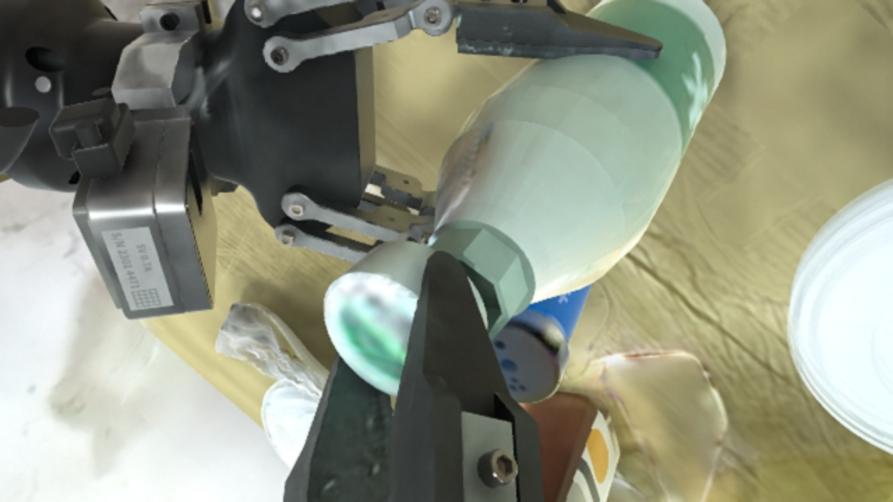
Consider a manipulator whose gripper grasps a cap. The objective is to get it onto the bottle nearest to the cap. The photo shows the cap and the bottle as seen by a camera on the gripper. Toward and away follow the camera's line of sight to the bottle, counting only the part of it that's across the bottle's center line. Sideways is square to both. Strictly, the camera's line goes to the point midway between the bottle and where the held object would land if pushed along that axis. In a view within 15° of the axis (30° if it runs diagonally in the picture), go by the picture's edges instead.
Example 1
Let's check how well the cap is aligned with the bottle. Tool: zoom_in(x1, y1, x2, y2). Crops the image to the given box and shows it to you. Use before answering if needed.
zoom_in(300, 140, 540, 380)
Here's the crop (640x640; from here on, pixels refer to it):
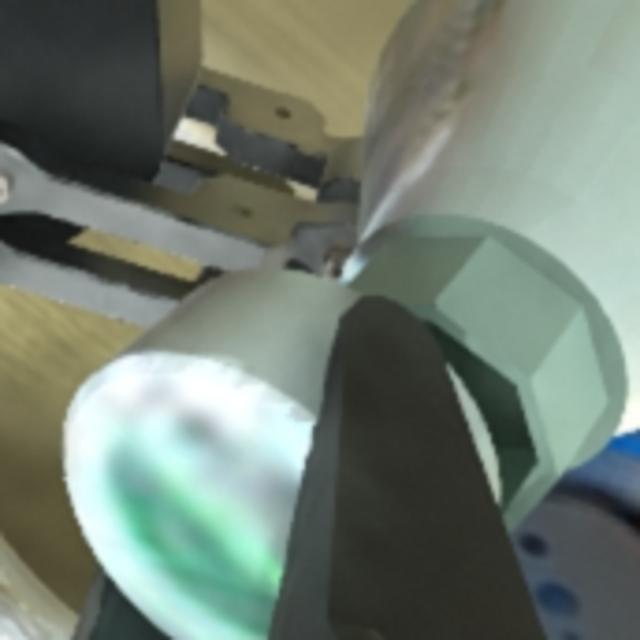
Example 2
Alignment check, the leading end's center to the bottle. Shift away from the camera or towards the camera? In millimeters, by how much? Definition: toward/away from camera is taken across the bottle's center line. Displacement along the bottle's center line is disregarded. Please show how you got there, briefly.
Leading end at x=327, y=431, bottle at x=417, y=424
Gap along the axis ≈ 9.5 mm
Pushed straight on, it lands at x=381, y=365
Its miss has a component of 24.7 px towards the camera
Scale that way ≈ 8.48 px/mm
Offset = 24.7 / 8.48 = 2.9 mm
Answer: away, 2.9 mm
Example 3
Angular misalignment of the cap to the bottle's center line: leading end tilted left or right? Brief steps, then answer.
Leading end at x=327, y=431
10 mm back along its center line: x=259, y=504
If it were straight, that would be at x=264, y=509
The difference has a component of 7.0 px left
At about 13.44 px/mm, that's 7.0 / 13.44 = 0.5 mm
Its back end leans asin(0.5 / 10) = 3° that way, so its leading end points right
Answer: right
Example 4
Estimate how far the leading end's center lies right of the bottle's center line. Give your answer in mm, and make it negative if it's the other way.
-5.4
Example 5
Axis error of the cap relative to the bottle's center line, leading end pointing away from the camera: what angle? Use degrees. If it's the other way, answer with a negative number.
1
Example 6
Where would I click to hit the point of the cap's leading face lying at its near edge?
x=413, y=317
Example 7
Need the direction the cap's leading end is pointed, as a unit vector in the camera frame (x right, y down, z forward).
[0.48, -0.48, 0.73]
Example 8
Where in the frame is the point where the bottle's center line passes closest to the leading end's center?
x=366, y=493
